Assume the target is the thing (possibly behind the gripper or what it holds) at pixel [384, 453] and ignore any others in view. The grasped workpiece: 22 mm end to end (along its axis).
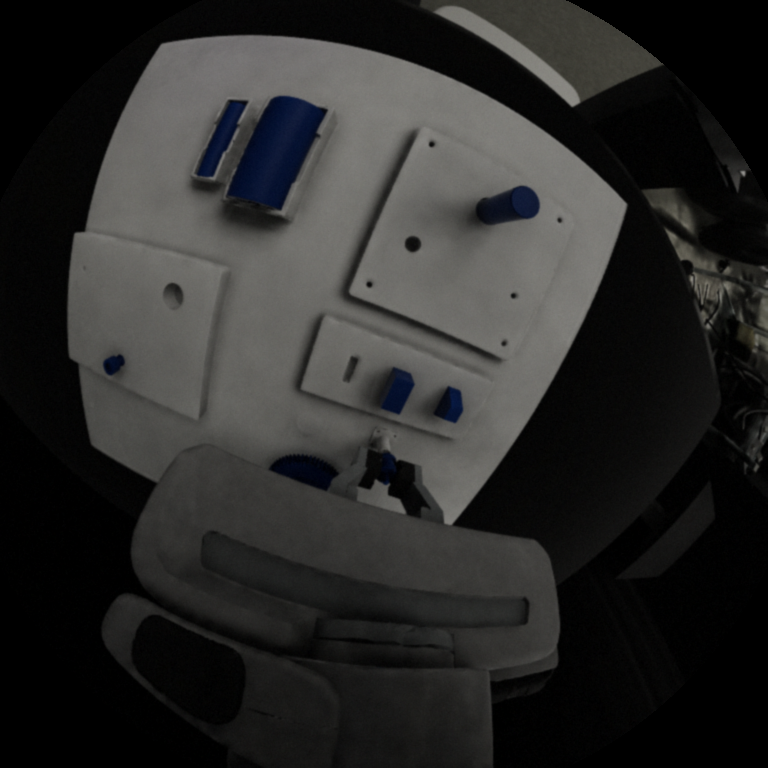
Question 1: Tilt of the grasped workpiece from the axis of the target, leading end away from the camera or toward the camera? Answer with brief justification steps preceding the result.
If it were straight, the grasped workpiece would be seen about 40° from end-on
It's seen about 36° from end-on
Its rear end leans 40 - 36 = 4° toward the camera, so its leading end points away from the camera
Answer: Away
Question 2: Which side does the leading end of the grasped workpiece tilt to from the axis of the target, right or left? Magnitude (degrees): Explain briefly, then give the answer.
Leading end at (385, 461)
20 mm back along its center line: (385, 481)
If it were straight, that would be at (387, 483)
The difference has a component of 1.6 px left
At about 1.75 px/mm, that's 1.6 / 1.75 = 0.9 mm
Its rear end leans asin(0.9 / 20) = 3° that way, so its leading end points right
Answer: 3° right
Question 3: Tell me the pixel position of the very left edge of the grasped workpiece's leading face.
(374, 461)
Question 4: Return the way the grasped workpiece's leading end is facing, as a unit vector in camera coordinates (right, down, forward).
[-0.01, -0.35, 0.94]
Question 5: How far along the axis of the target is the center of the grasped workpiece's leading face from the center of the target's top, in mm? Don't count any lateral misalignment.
10.8 mm
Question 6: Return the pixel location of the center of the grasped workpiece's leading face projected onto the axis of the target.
(385, 463)
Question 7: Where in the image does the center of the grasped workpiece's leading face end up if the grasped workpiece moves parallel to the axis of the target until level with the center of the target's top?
(384, 450)
